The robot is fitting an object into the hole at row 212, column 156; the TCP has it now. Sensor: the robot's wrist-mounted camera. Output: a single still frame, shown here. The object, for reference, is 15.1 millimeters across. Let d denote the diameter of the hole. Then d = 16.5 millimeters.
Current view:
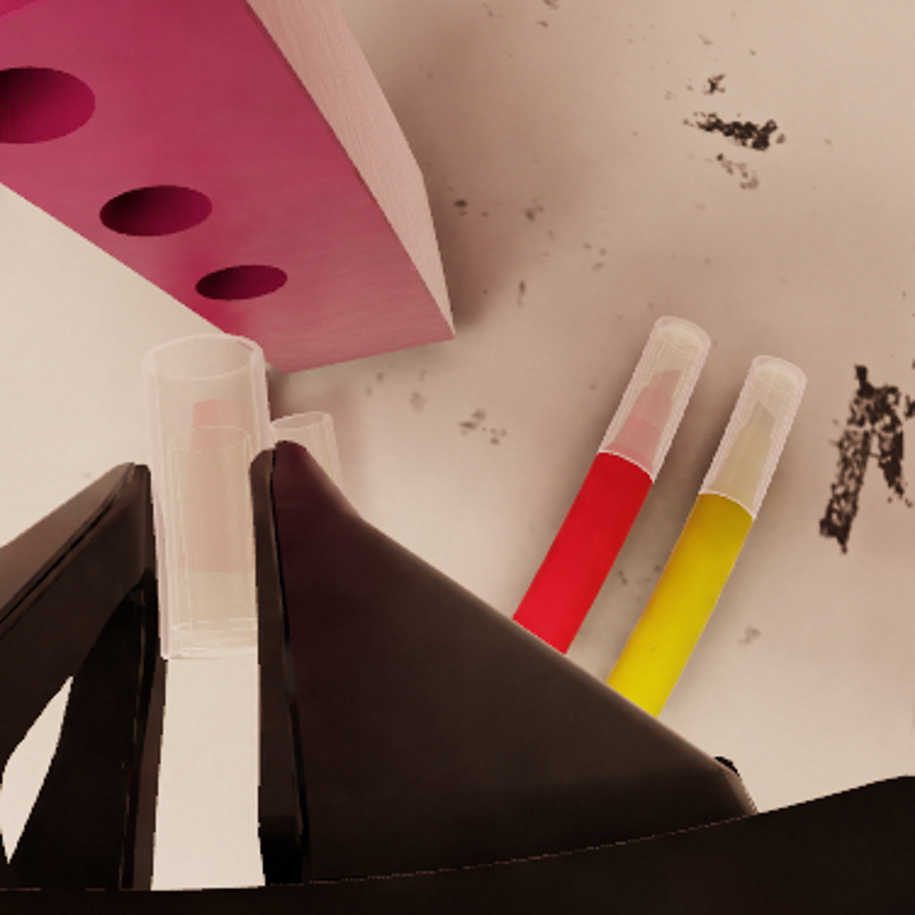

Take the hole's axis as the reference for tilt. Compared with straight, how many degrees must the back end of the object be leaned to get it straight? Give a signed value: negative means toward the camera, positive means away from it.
+5°

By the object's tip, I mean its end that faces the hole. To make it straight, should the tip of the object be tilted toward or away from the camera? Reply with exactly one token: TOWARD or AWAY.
TOWARD

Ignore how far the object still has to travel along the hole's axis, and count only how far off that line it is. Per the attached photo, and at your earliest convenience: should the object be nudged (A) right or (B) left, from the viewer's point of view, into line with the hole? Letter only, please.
B

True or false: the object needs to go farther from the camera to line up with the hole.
True

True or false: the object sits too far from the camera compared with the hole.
False
